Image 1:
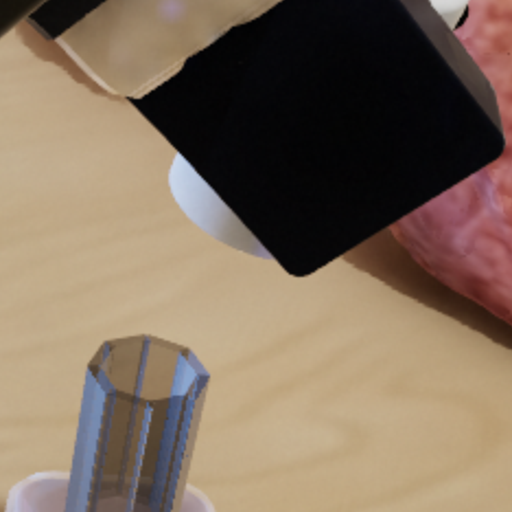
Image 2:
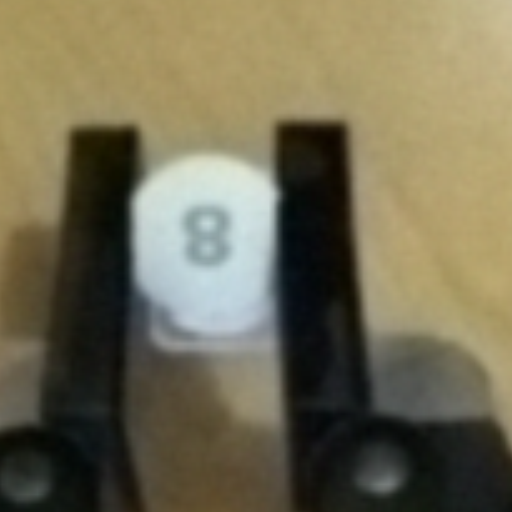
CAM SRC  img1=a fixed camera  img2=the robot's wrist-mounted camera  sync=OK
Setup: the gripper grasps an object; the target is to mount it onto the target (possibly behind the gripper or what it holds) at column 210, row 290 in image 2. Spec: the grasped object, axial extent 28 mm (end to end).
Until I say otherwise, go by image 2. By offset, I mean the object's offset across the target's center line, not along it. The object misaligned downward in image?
No
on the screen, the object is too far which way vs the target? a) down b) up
b
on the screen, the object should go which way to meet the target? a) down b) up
a
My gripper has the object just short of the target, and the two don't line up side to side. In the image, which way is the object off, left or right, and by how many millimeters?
Right, 3 mm
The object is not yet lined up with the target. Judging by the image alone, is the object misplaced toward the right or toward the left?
Toward the right
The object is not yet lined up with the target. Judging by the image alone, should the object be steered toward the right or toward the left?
Toward the left
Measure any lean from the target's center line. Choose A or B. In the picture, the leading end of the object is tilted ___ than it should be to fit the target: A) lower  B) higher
A
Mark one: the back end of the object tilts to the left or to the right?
right
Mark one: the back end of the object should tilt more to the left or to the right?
left
